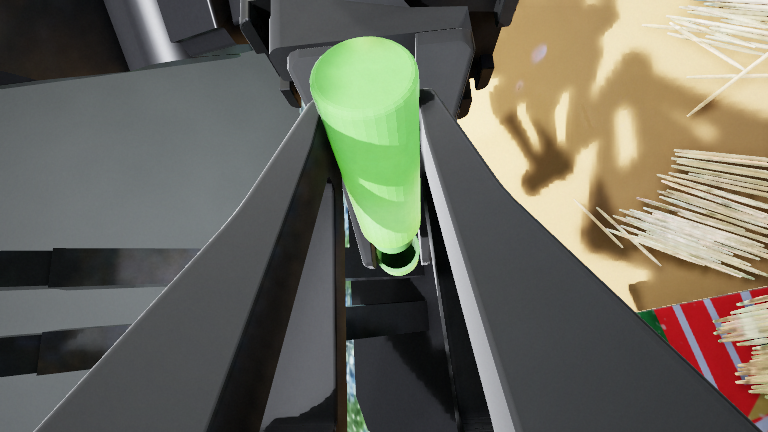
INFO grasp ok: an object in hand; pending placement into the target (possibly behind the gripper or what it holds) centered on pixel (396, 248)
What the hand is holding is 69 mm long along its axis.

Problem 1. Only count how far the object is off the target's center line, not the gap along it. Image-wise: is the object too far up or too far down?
Too far up
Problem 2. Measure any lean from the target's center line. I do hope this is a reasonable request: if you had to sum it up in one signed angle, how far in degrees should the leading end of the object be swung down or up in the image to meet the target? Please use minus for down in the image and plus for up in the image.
+14°
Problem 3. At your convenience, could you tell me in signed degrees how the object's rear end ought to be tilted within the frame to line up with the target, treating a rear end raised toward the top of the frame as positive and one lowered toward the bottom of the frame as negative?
-14°
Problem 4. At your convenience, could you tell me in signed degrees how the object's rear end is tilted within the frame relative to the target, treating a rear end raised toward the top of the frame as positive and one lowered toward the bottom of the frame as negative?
+14°
